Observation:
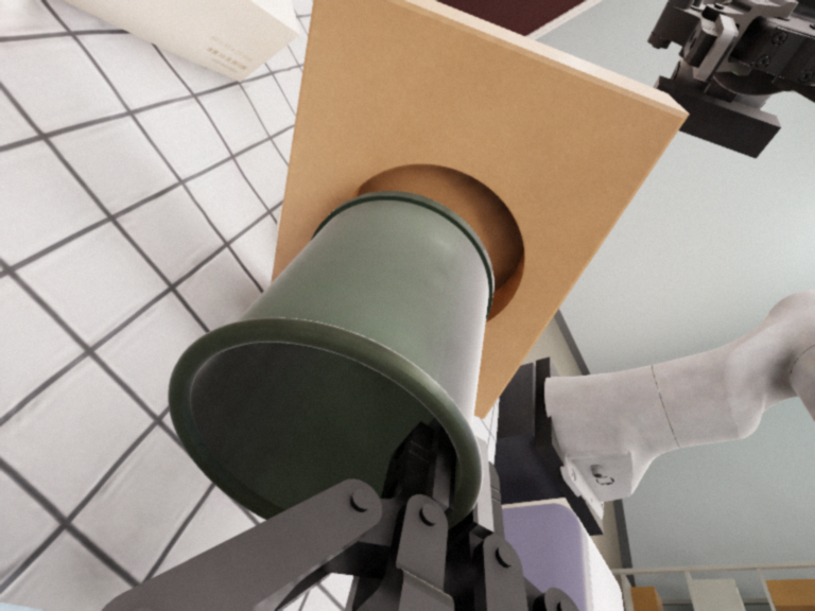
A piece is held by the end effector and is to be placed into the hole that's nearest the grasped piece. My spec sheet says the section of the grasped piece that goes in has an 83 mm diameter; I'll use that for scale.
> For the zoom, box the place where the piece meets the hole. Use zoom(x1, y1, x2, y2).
zoom(140, 20, 620, 500)
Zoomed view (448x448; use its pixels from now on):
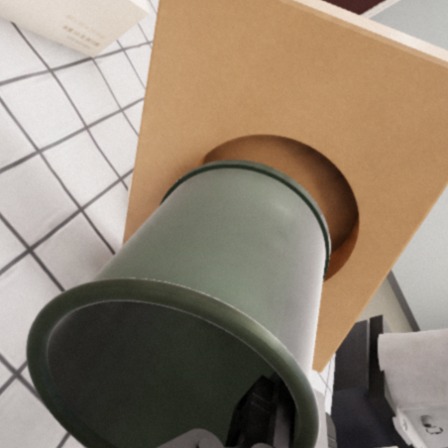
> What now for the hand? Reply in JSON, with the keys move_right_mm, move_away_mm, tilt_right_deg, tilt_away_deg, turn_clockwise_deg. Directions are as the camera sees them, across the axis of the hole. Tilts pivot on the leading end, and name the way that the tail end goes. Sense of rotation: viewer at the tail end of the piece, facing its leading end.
{"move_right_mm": 7.2, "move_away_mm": -10.1, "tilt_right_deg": 0, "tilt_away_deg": 1, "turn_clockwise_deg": 0}
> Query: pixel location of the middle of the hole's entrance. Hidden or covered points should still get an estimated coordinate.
(267,222)
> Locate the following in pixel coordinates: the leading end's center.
(241,243)
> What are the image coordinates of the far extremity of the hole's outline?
(239,285)
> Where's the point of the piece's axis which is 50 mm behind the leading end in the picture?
(211,310)
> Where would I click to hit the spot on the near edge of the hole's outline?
(303,142)
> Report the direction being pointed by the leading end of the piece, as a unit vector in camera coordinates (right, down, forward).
[0.22, -0.55, 0.81]
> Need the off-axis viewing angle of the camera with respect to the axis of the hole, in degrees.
31 deg
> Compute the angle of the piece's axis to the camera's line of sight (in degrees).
34 deg
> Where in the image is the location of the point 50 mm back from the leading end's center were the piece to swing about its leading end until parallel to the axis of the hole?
(210,312)
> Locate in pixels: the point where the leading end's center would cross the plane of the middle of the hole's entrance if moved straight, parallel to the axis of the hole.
(246,233)
